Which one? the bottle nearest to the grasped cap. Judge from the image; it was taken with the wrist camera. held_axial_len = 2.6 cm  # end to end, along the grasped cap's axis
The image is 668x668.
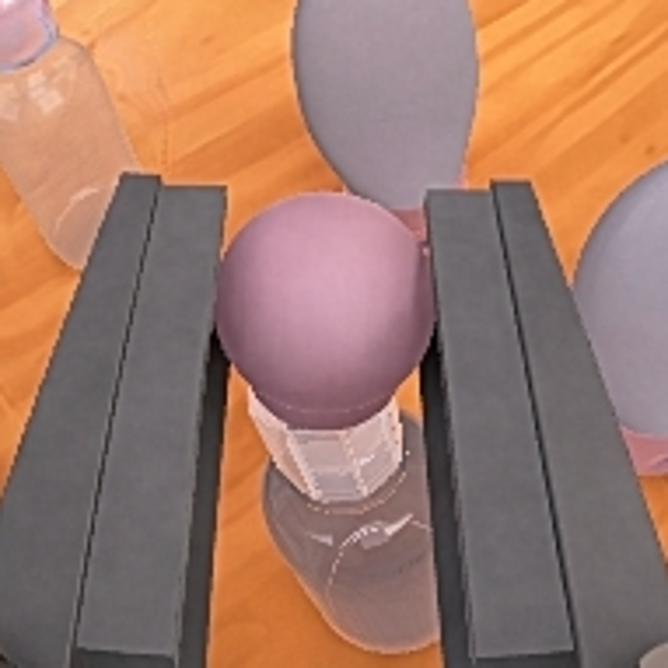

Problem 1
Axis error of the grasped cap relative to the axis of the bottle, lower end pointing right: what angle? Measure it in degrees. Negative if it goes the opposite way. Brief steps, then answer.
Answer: Lower end at [324, 365]
20 mm back along its center line: [325, 263]
If it were straight, that would be at [292, 273]
The difference has a component of 34.0 px right
At about 9.25 px/mm, that's 34.0 / 9.25 = 3.7 mm
Its back end leans asin(3.7 / 20) = 11° that way, so its lower end points left
Final answer: -11
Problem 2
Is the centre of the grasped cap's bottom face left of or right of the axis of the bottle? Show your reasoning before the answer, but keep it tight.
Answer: Lower end at [324, 365], bottle at [314, 377]
Gap along the axis ≈ 2.7 mm
Pushed straight on, it lands at [327, 376]
Its miss has a component of 12.5 px right
Scale that way ≈ 7.91 px/mm
Offset = 12.5 / 7.91 = 1.6 mm
Final answer: right
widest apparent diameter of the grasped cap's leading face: 156 px
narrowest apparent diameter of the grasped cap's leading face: 127 px
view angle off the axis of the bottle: 31°
